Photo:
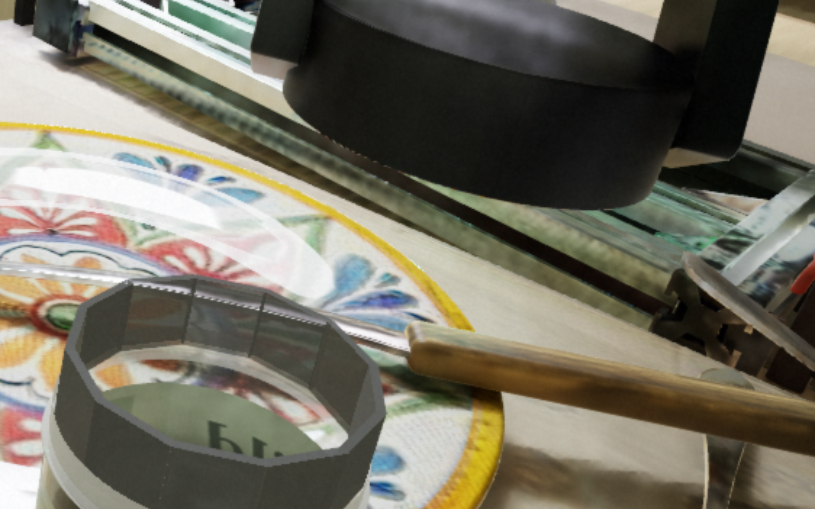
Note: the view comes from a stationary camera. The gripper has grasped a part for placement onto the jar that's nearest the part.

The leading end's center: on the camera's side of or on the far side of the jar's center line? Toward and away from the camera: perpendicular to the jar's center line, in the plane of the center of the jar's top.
Far side

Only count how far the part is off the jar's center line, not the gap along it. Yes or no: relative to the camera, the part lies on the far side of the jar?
Yes

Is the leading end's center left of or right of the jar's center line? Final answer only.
Right

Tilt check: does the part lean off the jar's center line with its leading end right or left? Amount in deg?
1 degree left

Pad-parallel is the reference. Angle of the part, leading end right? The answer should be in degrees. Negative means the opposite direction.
0
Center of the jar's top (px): (225, 356)
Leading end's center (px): (460, 127)
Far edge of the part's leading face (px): (462, 80)
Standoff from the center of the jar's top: 33.4 mm
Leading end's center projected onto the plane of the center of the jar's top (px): (398, 326)
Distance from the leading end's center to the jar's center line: 32.2 mm
